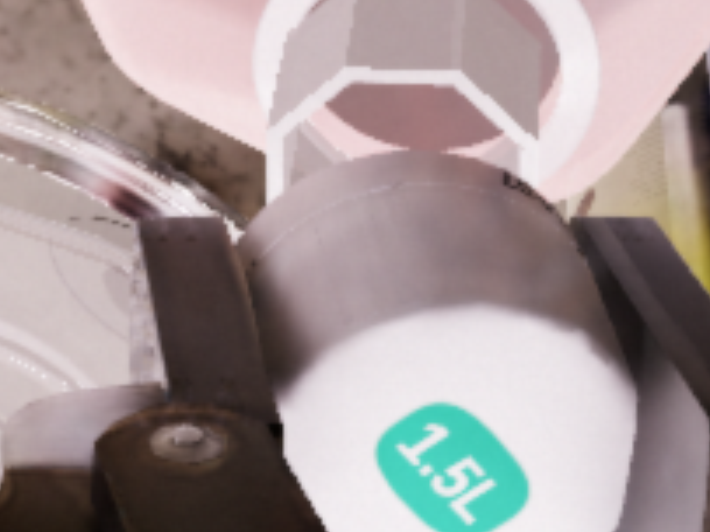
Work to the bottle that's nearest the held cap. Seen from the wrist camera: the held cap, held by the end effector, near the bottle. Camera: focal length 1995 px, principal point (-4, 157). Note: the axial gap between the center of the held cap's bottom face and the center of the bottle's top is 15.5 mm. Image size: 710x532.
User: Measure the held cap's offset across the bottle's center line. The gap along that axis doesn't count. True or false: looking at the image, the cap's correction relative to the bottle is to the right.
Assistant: False

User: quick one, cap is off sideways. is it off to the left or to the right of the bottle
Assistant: to the right

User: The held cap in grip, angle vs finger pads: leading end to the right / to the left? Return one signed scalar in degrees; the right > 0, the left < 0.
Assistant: 0

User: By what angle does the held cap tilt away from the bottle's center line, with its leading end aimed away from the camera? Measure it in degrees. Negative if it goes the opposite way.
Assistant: +5

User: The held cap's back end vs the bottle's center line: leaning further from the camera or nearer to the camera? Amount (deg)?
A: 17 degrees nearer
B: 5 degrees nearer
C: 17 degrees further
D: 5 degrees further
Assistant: B

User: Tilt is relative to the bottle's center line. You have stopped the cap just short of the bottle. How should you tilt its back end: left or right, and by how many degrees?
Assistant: Left, 13°

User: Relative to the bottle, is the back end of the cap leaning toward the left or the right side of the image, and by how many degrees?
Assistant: Toward the right side, 13 degrees

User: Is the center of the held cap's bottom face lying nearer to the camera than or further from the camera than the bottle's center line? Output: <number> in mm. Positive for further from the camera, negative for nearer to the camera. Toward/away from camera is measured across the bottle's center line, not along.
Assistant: +2.5

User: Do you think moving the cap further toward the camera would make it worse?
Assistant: No

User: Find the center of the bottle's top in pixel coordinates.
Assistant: (399, 183)

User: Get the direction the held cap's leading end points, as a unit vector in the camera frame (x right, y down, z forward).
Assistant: [0.00, -0.47, 0.88]

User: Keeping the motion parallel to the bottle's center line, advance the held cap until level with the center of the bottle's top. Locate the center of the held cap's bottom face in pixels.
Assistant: (408, 207)

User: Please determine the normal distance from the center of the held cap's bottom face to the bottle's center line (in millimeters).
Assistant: 2.7 mm
